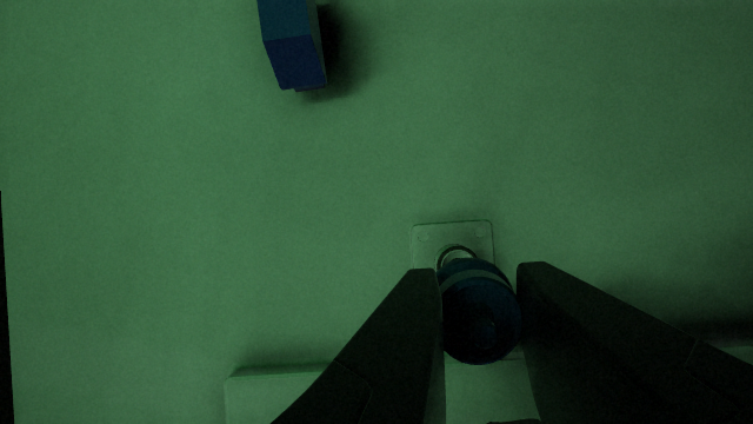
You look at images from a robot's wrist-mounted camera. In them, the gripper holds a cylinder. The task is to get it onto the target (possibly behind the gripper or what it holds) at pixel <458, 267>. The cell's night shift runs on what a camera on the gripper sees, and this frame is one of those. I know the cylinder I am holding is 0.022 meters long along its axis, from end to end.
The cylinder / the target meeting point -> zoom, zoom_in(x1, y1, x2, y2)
zoom_in(390, 230, 540, 380)
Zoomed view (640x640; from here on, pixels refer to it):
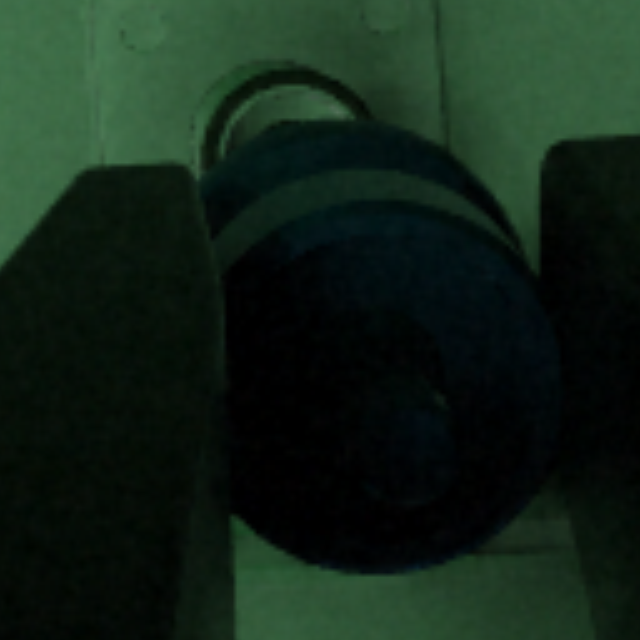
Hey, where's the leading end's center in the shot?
(336, 293)
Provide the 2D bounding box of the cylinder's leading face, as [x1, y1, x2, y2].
[151, 114, 521, 470]
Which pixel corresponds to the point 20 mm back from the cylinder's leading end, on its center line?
(397, 431)
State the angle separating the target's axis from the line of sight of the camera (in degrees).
5°
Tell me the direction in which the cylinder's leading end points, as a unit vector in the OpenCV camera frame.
[0.03, -0.11, 0.99]
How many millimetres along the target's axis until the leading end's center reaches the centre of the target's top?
Hard to tell when looking along the axis: probably 12 to 27 mm. A look from the side would help.
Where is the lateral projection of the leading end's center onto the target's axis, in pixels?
(323, 188)
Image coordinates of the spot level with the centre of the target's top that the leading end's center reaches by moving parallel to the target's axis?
(303, 250)
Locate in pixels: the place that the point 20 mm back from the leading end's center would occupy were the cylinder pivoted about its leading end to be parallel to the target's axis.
(385, 359)
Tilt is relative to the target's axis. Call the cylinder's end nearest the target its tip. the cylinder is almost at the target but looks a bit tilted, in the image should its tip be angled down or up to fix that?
its tip should be angled down.
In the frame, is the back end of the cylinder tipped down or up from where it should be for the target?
down
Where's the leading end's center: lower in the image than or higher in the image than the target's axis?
lower
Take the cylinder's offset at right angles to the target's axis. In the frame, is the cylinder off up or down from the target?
down
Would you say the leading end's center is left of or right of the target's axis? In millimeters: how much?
right, 0.5 mm
